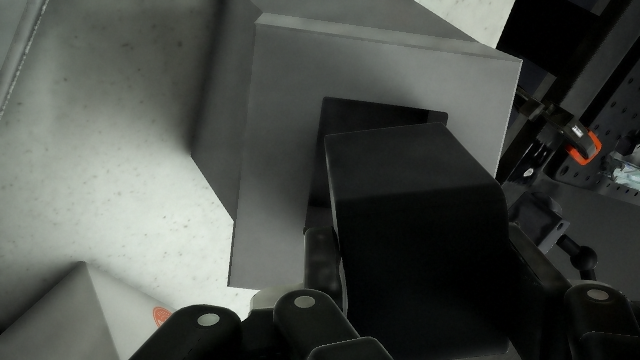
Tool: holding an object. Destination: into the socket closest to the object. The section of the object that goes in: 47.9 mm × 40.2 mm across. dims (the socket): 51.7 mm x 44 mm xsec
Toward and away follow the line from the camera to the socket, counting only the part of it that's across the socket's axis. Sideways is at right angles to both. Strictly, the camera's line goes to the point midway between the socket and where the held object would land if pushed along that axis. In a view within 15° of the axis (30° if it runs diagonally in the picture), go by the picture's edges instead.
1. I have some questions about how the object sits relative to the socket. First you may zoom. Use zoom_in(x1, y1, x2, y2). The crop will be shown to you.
zoom_in(210, 50, 510, 350)
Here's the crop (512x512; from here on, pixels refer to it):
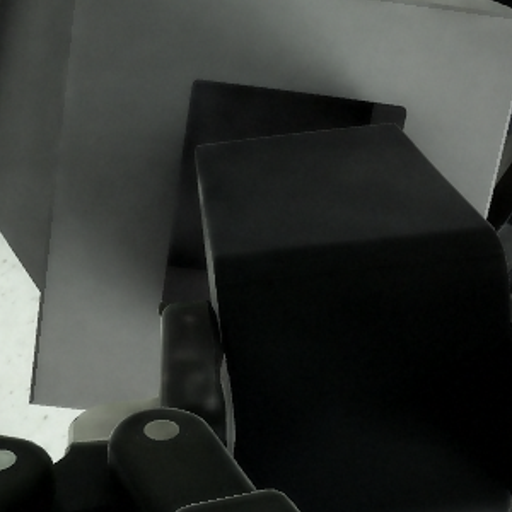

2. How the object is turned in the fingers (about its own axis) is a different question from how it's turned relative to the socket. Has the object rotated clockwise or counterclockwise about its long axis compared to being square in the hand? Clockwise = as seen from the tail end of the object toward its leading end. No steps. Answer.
Counterclockwise

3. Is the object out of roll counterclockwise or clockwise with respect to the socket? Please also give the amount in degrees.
Counterclockwise, 14 degrees

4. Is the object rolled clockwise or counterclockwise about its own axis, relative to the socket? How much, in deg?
Counterclockwise, 14 degrees

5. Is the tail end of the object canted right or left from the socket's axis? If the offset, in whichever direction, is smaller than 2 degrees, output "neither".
neither

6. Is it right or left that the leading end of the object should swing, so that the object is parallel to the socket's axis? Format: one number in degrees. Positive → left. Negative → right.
0

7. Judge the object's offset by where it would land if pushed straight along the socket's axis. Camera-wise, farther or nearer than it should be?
Farther

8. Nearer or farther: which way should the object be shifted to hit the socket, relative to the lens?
Nearer
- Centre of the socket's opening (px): (280, 213)
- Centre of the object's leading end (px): (300, 236)
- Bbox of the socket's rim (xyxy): [159, 77, 408, 338]
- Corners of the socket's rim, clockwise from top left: (192, 77), (408, 106), (360, 338), (159, 315)
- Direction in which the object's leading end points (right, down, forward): [-0.03, -0.32, 0.95]
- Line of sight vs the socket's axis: 19 degrees
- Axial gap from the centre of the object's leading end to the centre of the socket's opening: 2.2 mm
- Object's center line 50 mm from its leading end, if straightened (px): (338, 337)
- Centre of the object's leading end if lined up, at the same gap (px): (281, 217)
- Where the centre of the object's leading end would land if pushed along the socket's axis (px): (299, 233)
